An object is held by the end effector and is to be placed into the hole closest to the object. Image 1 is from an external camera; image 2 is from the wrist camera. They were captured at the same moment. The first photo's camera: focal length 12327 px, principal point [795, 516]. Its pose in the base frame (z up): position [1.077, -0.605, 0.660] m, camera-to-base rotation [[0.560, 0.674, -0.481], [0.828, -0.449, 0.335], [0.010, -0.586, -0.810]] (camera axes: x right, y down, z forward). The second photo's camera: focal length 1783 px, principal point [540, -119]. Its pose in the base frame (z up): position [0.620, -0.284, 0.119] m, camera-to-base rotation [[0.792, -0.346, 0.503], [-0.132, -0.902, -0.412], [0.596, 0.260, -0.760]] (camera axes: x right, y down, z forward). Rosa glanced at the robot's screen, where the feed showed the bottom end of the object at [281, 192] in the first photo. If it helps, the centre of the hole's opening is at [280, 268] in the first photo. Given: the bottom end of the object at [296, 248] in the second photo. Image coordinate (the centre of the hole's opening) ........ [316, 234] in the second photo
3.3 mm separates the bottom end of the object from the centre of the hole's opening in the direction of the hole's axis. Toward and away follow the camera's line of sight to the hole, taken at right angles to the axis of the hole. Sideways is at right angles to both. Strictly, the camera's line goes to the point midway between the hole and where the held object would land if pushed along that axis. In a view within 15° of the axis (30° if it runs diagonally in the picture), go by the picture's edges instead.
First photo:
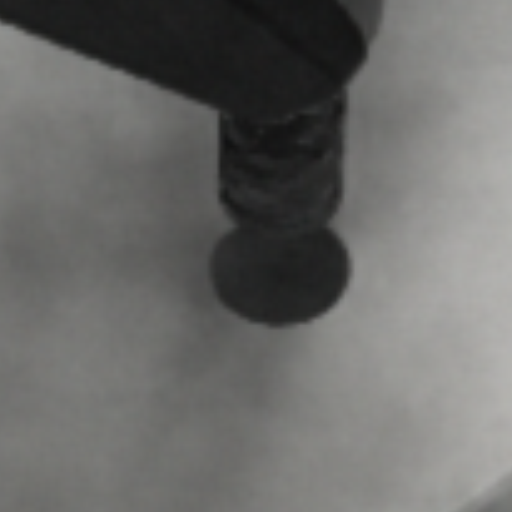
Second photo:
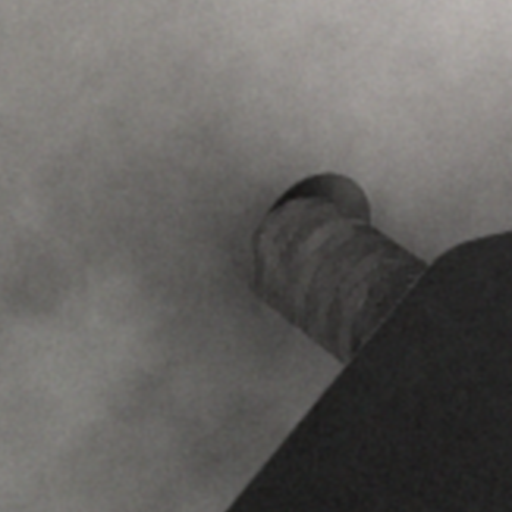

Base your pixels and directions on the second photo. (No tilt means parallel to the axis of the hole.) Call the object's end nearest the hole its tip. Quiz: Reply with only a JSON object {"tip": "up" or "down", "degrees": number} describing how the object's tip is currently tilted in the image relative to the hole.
{"tip": "down", "degrees": 3}

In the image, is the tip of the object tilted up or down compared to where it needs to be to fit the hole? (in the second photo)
down

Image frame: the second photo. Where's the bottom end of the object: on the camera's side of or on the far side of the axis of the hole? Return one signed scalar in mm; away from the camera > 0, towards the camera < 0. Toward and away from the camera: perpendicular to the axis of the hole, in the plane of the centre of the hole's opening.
-3.3

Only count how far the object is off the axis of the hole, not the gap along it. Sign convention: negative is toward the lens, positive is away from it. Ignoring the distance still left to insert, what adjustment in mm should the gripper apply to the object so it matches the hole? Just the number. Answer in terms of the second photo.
3.3
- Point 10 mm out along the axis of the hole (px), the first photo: [276, 174]
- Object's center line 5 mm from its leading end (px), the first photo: [281, 147]
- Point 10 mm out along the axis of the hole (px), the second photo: [391, 295]
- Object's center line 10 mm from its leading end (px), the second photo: [379, 308]
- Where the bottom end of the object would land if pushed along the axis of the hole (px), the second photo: [273, 229]
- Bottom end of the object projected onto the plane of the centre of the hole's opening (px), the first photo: [282, 223]
